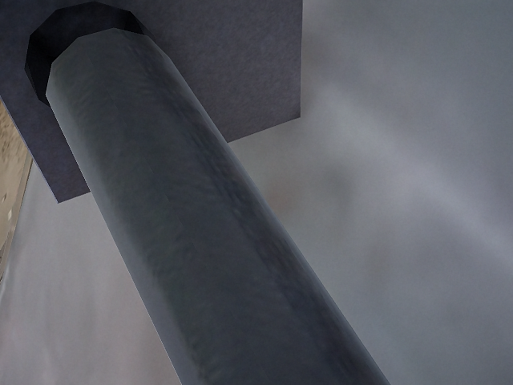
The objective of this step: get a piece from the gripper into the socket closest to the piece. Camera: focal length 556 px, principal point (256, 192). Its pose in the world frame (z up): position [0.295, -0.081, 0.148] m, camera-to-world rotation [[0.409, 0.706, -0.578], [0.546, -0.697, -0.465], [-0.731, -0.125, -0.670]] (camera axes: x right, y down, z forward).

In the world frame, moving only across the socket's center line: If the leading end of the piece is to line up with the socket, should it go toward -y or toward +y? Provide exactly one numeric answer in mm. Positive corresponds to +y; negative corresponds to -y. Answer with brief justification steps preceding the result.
Move to the right ≈ -2.0 mm, along [0.00, 0.69, -0.73]
Move further from the camera ≈ 0.0 mm, along [0.00, -0.73, -0.69]
y: -2.0 × 0.69 + 0.0 × -0.73 = -1.4 mm
Final answer: -1.4
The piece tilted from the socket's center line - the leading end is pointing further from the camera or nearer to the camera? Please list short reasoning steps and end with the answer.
If it were straight, the piece would be seen about 39° from end-on
It's seen about 42° from end-on
Its rear end leans 42 - 39 = 3° further from the camera, so its leading end points nearer to the camera
Final answer: Nearer
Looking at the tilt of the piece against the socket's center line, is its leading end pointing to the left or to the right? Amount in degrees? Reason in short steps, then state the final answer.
Leading end at (113, 88)
50 mm back along its center line: (191, 224)
If it were straight, that would be at (173, 226)
The difference has a component of 17.6 px to the right
At about 4.62 px/mm, that's 17.6 / 4.62 = 3.8 mm
Its rear end leans asin(3.8 / 50) = 4° that way, so its leading end points to the left
Final answer: 4° left
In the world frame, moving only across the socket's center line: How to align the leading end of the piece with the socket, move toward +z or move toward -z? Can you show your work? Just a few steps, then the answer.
Move to the right ≈ -2.0 mm, along [0.00, 0.69, -0.73]
Move further from the camera ≈ 0.0 mm, along [0.00, -0.73, -0.69]
z: -2.0 × -0.73 + 0.0 × -0.69 = 1.5 mm
Final answer: +z
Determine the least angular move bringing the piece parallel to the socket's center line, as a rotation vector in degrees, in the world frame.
[0, -5, -1]
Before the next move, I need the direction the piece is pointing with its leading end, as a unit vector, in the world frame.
[-1.00, -0.02, 0.08]
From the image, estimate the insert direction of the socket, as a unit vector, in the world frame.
[-1.00, 0.00, 0.00]
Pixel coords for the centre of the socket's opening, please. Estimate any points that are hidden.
(96, 68)
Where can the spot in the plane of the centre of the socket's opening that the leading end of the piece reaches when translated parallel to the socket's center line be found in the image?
(103, 65)
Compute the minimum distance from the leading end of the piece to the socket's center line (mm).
2.0
